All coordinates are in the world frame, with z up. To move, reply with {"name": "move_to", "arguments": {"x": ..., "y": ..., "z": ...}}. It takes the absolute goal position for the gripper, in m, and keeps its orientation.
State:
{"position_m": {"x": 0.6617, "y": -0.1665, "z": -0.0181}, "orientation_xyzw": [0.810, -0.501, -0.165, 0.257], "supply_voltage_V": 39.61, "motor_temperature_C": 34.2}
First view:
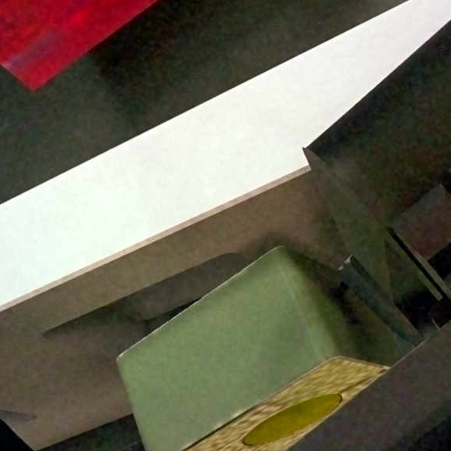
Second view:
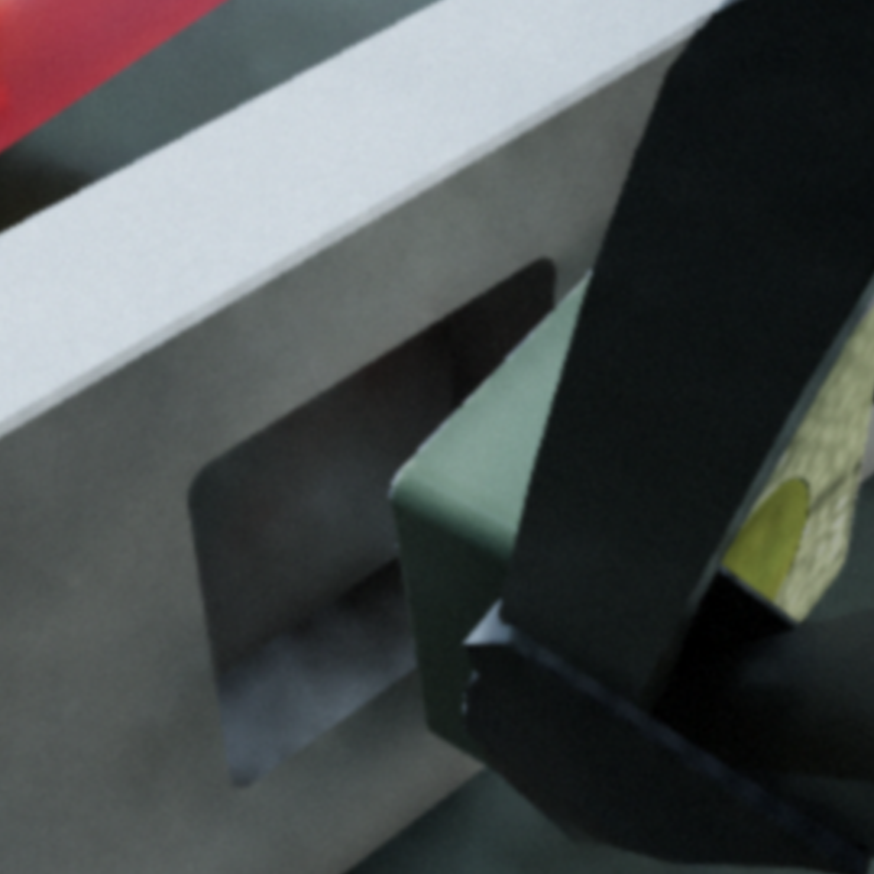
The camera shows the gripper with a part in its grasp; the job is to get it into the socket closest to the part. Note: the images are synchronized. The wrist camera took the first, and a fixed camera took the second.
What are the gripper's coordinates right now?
{"x": 0.6617, "y": -0.1665, "z": -0.0181}
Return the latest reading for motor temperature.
34.2 C
